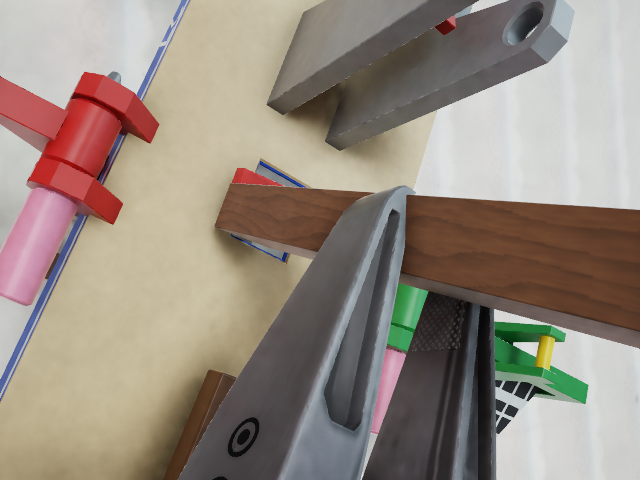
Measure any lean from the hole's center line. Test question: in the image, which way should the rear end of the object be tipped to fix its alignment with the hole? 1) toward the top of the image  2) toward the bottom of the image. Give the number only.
1
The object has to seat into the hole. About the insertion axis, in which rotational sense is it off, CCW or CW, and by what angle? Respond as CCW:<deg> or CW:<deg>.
CCW:5
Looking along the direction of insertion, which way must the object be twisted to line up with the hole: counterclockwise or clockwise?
clockwise
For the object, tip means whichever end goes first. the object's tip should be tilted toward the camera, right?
yes
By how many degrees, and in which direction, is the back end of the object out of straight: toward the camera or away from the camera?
5°, toward the camera
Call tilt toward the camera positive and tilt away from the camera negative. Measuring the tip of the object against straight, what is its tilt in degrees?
-5°
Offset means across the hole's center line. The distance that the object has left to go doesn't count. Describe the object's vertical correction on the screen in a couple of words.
Move it down
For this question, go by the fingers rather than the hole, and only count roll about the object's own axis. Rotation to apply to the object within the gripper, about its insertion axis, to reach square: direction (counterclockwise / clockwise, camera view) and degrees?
clockwise, 12°
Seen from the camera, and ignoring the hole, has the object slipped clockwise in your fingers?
No
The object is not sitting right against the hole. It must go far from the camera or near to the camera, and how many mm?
Far from the camera, by 12 mm.
